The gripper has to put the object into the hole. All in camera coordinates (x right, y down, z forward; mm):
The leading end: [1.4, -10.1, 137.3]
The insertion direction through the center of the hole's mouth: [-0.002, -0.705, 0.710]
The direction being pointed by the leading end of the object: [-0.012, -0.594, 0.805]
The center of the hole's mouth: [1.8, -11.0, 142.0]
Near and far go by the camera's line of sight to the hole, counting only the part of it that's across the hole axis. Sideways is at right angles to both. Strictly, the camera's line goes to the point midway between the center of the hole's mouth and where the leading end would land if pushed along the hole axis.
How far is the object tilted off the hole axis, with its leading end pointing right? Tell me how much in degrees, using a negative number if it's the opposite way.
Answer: -1
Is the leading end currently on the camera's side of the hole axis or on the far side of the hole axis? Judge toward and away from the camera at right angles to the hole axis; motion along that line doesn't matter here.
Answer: camera's side
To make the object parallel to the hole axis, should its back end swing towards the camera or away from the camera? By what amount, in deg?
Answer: away, 8°
